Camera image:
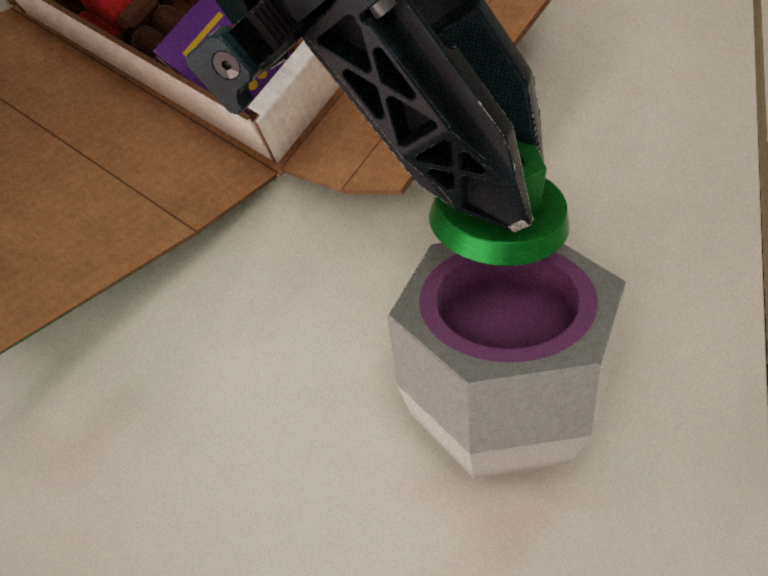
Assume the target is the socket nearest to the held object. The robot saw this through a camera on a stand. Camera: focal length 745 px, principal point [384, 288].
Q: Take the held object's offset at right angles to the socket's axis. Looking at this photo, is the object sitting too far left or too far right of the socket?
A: It's sitting too far left.

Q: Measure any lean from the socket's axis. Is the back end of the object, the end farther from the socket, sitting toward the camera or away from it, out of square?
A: Toward the camera

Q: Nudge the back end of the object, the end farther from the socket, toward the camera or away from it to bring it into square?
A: Away from it

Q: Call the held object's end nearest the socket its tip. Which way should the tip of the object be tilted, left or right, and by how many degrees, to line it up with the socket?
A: Right, 6 degrees

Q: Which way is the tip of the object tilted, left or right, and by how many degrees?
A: Left, 6 degrees

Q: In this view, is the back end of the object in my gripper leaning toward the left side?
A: No

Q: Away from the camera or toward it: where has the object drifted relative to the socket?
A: Away from it

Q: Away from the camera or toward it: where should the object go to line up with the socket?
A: Toward it
